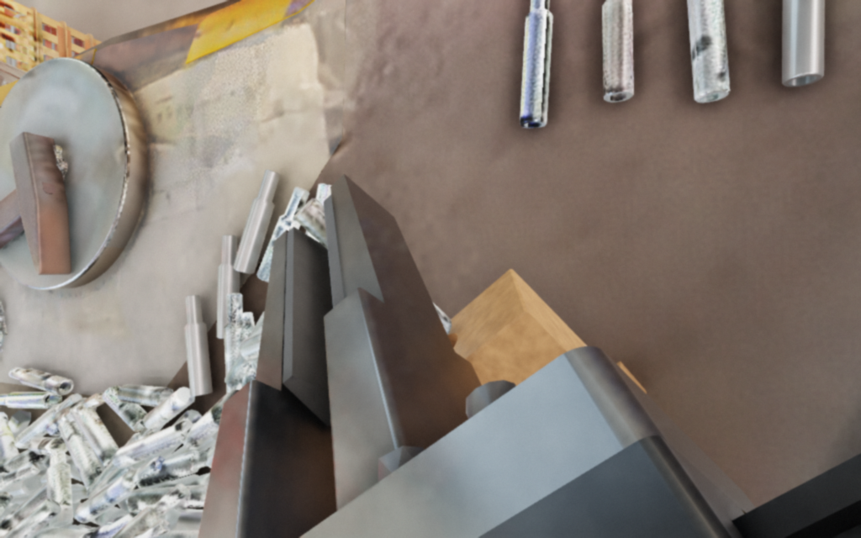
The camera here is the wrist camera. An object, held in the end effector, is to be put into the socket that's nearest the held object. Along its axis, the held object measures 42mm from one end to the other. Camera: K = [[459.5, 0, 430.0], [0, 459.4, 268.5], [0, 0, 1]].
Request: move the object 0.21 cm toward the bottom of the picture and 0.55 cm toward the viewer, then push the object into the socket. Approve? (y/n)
No. Swing the object's rear end 6 degrees away from the viewer, pivoting on its leading end. Then make that move, and guide it straight in.
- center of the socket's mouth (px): (442, 349)
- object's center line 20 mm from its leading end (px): (378, 277)
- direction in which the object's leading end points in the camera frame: [0.67, 0.67, 0.31]
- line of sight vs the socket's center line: 70 degrees
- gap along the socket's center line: 0.12 cm
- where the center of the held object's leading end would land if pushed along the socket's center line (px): (442, 337)
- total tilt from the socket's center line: 6 degrees
